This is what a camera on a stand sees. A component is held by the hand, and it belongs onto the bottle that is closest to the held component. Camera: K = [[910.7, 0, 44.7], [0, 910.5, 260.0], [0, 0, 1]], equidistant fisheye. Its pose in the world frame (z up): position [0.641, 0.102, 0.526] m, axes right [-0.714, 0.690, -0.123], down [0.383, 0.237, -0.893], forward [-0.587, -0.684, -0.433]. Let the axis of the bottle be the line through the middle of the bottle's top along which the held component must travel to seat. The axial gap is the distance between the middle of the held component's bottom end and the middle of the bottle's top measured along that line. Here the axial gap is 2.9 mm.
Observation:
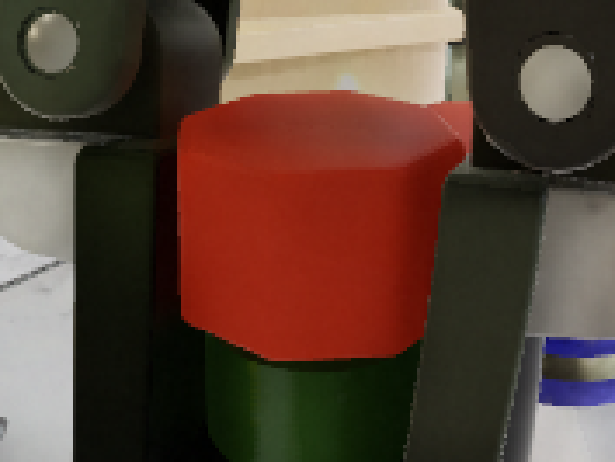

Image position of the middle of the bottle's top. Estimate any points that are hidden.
(316, 309)
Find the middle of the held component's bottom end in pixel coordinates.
(317, 289)
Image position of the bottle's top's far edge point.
(317, 257)
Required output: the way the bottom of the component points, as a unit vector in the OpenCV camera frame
[0.11, 0.90, 0.42]
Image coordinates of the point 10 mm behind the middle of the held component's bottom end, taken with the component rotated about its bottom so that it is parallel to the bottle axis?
(318, 179)
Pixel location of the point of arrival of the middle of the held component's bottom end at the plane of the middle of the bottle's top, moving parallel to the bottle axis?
(316, 318)
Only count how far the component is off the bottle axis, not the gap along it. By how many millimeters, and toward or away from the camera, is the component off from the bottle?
2 mm toward the camera.
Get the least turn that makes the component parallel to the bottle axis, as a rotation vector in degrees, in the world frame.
[0, 1, 0]
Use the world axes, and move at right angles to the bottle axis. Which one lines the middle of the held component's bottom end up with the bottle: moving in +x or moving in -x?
-x
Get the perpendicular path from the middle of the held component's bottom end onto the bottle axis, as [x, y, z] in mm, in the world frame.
[-1.4, -0.9, 0.0]
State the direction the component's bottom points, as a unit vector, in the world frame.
[0.02, 0.01, -1.00]
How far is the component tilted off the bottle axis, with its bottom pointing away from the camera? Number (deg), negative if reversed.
-1
